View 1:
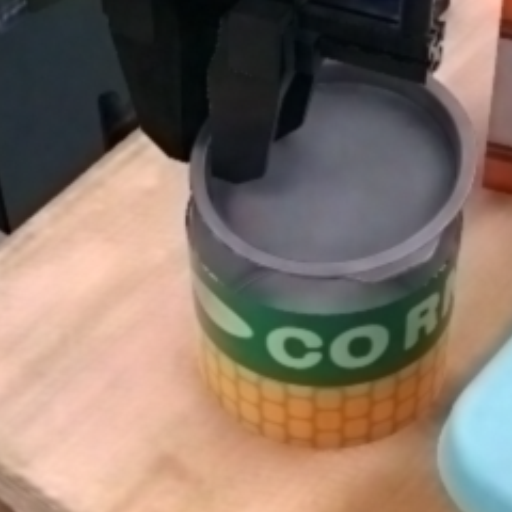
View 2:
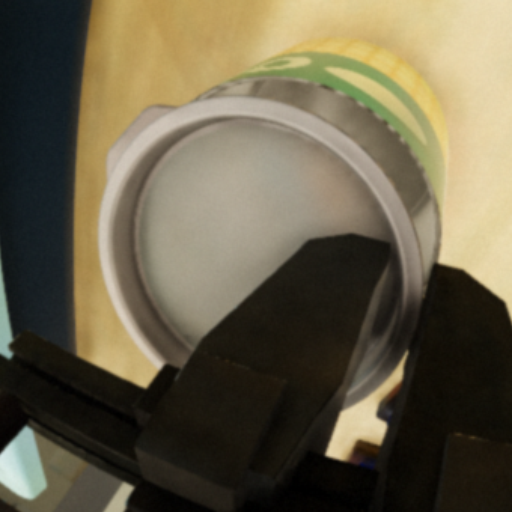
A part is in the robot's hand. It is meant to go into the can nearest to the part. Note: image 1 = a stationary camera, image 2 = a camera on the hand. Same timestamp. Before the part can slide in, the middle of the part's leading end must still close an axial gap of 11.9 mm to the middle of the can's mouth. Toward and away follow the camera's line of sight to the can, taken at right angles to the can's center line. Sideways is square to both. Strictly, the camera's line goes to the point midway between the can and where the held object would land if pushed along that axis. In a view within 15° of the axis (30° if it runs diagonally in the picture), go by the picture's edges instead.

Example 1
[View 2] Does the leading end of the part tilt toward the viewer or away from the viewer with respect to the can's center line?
Away

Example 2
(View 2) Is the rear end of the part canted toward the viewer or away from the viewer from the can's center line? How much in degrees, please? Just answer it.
Toward, 10°

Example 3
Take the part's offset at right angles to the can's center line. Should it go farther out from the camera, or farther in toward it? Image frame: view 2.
Farther in toward the camera, 2 mm.

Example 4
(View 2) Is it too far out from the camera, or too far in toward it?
Too far out from the camera, 2 mm.

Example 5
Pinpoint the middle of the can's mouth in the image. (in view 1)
(321, 219)

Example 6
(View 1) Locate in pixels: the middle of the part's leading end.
(330, 179)

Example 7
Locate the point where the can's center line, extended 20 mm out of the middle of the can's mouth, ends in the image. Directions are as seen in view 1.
(321, 157)

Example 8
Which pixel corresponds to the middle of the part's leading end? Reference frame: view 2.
(258, 262)

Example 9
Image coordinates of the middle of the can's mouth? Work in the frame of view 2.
(285, 226)

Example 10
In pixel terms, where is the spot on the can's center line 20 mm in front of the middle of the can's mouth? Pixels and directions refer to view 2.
(250, 279)

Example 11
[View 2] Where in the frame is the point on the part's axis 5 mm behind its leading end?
(248, 272)

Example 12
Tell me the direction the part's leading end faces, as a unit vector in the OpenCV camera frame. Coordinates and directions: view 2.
[0.29, -0.23, 0.93]

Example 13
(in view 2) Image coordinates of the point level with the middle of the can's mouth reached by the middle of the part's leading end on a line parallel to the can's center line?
(278, 232)

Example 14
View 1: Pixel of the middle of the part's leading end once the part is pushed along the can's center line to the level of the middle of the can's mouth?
(330, 215)
